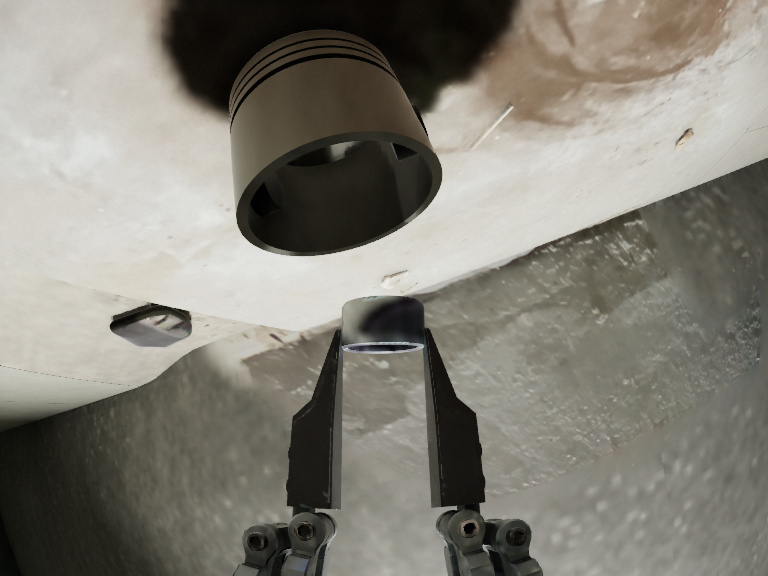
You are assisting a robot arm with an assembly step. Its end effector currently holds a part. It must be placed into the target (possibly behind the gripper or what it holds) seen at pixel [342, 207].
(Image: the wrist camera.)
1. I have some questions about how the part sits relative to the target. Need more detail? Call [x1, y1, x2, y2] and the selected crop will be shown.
[140, 70, 540, 470]
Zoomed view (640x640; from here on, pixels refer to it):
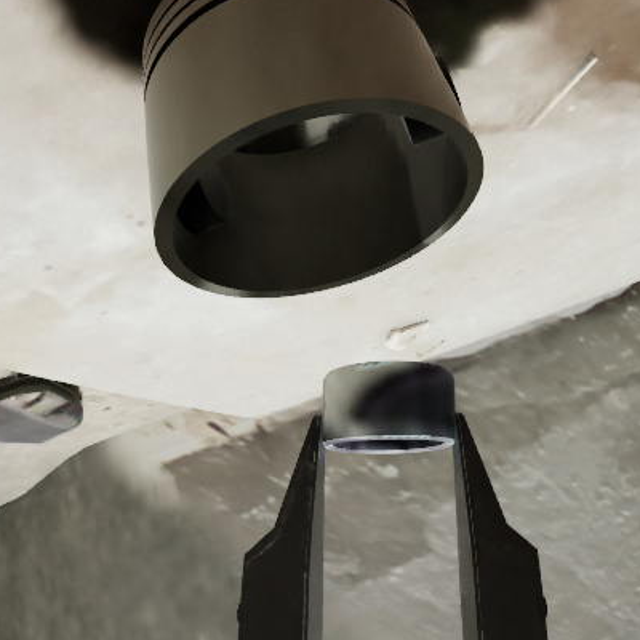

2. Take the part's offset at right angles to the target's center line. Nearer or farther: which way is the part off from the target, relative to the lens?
Farther

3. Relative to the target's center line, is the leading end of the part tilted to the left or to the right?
Right

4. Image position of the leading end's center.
(388, 377)

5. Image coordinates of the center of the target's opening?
(324, 219)

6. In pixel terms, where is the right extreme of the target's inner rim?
(468, 179)

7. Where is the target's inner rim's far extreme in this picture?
(344, 279)

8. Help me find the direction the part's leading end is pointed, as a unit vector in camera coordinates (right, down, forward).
[-0.02, -0.96, 0.29]

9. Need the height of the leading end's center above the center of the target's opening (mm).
23 mm

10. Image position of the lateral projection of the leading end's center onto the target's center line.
(357, 335)

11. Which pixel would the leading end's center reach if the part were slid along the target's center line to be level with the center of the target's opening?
(361, 287)
